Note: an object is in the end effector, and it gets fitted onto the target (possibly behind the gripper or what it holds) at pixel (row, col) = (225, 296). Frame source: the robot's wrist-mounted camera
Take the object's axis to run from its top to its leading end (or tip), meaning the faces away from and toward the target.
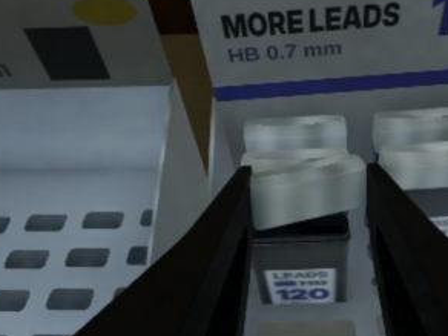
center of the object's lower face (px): (310, 208)
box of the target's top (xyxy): [245, 213, 347, 239]
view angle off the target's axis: 27 deg
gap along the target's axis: 12.2 mm
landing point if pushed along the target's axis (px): (311, 230)
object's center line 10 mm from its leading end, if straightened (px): (308, 188)
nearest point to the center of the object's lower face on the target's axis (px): (294, 204)
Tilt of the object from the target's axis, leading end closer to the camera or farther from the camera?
closer
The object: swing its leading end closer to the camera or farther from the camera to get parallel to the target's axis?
farther
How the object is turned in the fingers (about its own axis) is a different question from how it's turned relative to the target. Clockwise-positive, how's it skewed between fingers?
-16°
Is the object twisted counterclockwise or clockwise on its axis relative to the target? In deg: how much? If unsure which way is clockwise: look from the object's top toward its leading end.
16 deg counterclockwise
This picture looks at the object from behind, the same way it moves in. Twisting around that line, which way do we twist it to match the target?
Clockwise.
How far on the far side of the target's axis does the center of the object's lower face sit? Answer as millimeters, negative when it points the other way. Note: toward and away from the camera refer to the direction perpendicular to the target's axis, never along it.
-1.8
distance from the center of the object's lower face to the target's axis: 4.6 mm
